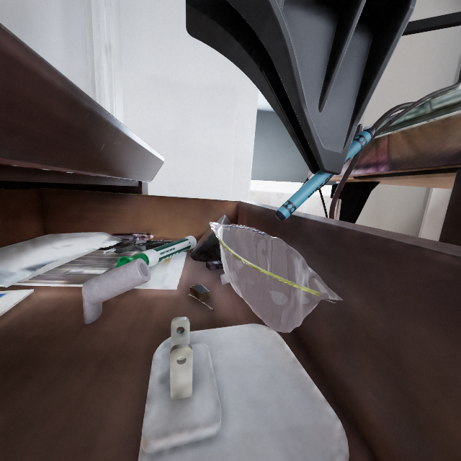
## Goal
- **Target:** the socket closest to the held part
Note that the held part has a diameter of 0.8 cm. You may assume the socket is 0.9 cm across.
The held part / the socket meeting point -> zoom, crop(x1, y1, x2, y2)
crop(70, 120, 320, 370)
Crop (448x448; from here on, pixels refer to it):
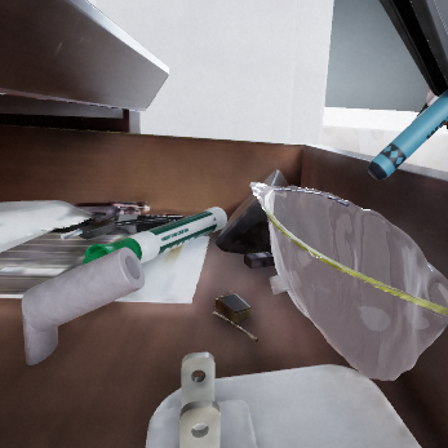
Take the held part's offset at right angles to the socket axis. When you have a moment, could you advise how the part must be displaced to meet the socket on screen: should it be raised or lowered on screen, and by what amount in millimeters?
Raised, 4.7 mm
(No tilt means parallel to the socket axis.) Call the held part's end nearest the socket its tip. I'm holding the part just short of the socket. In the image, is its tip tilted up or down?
Down
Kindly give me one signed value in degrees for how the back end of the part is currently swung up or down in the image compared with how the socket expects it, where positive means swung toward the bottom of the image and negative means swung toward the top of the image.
-19°
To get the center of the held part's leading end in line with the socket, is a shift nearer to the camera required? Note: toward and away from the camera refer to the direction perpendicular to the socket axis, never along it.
no
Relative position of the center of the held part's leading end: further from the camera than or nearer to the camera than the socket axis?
nearer
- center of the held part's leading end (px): (372, 175)
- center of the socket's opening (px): (133, 267)
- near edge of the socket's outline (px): (127, 269)
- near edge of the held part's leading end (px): (375, 174)
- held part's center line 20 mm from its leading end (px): (414, 135)
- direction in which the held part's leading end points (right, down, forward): [-0.73, 0.68, -0.04]
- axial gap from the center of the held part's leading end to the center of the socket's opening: 0.0886 m
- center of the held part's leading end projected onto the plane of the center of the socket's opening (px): (129, 284)
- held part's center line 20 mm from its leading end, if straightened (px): (425, 151)
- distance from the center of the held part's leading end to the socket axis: 0.0092 m
